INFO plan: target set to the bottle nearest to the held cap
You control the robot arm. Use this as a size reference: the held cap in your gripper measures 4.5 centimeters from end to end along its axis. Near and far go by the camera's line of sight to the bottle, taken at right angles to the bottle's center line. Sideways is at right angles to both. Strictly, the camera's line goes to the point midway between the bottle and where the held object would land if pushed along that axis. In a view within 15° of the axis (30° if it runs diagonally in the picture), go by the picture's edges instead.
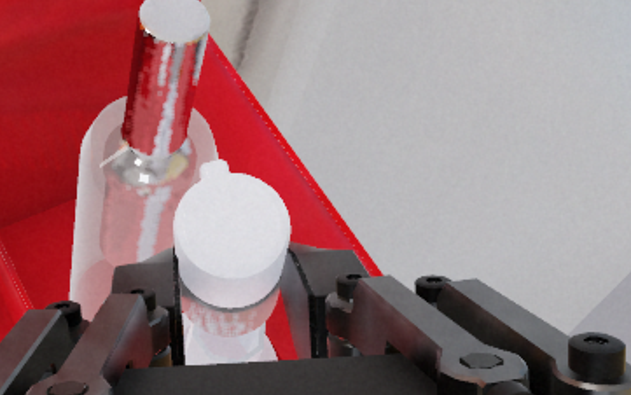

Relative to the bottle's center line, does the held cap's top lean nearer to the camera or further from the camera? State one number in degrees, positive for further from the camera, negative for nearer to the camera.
-13.3

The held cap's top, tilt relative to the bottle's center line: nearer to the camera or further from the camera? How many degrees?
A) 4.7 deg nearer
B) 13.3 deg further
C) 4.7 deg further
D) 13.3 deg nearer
D

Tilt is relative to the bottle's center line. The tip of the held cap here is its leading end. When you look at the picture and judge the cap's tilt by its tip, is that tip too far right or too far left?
The tip is too far right.

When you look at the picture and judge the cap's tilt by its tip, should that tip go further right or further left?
The tip should go further left.

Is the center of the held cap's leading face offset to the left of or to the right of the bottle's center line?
Left

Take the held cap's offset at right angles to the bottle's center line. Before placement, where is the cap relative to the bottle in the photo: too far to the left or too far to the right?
It's too far to the left.
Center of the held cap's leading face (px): (227, 287)
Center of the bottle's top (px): (229, 328)
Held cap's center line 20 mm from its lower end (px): (229, 261)
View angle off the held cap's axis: 16.6 deg
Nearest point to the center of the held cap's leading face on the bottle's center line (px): (243, 290)
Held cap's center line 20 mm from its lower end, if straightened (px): (241, 246)
